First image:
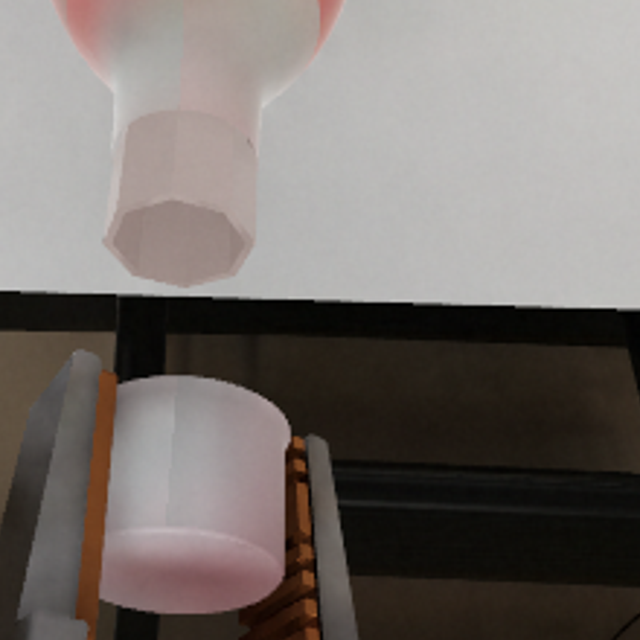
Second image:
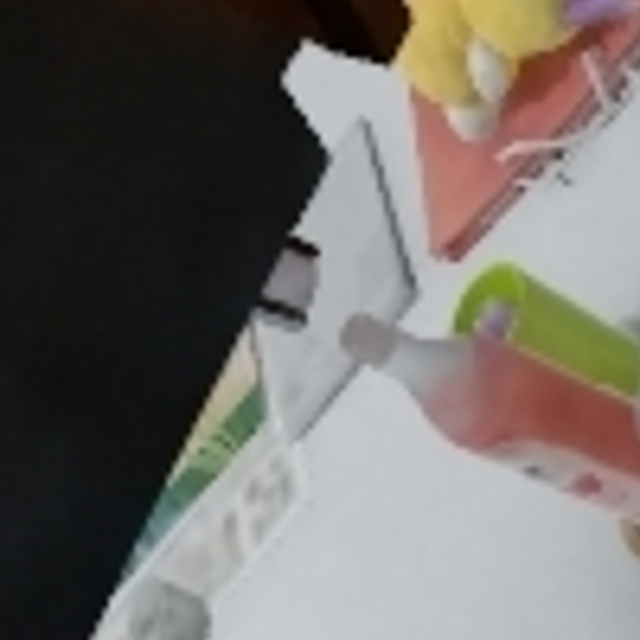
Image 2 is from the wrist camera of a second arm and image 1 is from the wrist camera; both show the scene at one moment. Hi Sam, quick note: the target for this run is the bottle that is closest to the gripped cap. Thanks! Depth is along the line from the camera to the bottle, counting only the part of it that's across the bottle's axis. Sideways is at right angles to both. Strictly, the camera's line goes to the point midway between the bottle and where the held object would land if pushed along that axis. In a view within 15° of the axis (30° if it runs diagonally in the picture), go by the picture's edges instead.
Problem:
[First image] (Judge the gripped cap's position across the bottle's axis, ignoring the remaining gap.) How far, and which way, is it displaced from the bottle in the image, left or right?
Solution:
3 mm right
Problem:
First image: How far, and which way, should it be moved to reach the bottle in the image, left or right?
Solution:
3 mm left
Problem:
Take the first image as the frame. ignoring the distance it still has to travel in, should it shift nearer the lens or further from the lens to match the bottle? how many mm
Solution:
nearer the lens, 7 mm
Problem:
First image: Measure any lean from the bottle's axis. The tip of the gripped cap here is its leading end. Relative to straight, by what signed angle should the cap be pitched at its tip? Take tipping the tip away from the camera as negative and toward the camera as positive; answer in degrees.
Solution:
+4.7°
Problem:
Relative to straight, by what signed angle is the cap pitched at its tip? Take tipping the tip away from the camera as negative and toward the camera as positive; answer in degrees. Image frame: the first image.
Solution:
-4.7°
